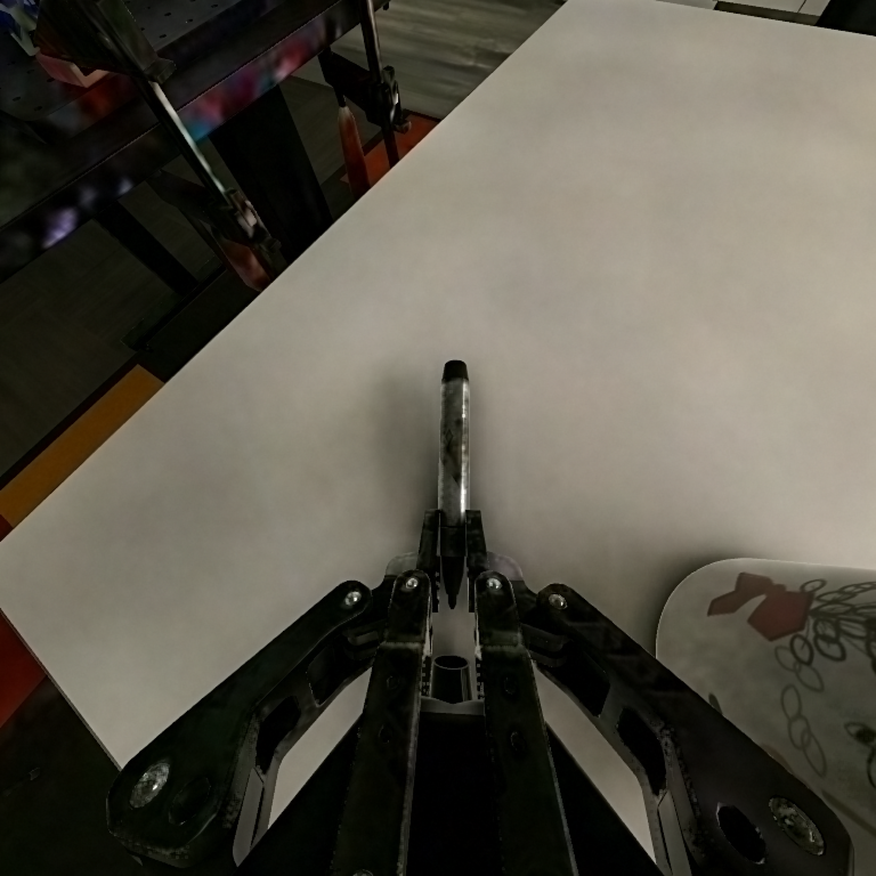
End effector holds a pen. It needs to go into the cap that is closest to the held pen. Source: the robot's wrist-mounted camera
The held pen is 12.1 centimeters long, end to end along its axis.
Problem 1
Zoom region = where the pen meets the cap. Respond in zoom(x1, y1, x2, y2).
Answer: zoom(360, 530, 520, 690)
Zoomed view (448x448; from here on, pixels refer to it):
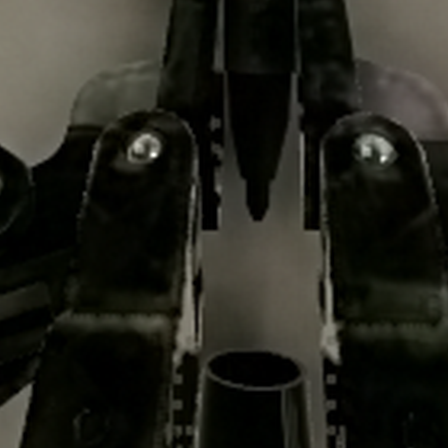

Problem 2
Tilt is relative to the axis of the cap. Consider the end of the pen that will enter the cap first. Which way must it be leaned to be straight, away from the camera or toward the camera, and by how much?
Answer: Toward the camera, 8°

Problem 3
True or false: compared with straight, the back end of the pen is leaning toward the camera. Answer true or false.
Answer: true

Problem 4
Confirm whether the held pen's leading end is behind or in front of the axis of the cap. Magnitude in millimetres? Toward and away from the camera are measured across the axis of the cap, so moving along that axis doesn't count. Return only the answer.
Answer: behind, 4.5 mm

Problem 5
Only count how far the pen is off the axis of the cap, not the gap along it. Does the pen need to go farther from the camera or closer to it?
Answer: Closer to the camera, by 4.5 mm.

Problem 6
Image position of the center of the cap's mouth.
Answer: (254, 368)

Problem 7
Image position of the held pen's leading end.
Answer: (257, 222)

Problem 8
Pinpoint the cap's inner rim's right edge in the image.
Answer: (300, 371)

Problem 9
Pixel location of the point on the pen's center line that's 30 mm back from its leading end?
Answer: (260, 26)

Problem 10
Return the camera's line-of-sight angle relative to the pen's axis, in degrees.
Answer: 72 degrees

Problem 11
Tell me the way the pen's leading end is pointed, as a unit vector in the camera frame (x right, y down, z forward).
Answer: [-0.03, 0.98, -0.22]

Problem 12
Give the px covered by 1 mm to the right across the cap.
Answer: 6.7

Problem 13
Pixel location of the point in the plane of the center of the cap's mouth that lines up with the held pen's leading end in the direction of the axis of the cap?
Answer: (254, 356)

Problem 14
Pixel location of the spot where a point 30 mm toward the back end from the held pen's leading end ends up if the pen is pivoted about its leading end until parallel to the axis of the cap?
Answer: (261, 25)
